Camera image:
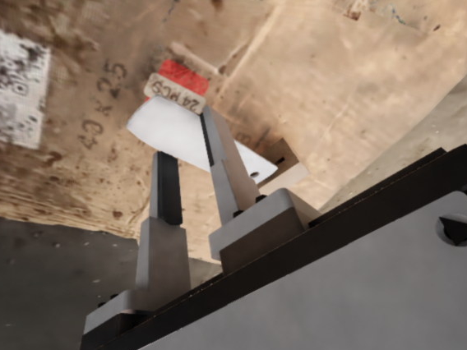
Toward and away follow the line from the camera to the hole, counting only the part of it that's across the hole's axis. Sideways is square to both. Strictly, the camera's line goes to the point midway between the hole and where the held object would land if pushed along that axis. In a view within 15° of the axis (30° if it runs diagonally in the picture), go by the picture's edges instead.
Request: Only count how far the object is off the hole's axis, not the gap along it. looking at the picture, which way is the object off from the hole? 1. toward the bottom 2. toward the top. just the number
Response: 1
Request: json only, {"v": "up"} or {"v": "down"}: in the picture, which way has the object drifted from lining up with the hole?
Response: {"v": "down"}
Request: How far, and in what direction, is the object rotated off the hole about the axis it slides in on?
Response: 3 degrees clockwise
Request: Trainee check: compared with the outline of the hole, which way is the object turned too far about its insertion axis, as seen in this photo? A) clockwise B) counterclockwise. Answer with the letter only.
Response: A
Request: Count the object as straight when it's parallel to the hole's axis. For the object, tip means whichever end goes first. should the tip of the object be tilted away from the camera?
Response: yes
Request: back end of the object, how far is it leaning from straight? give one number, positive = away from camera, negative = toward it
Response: +7°
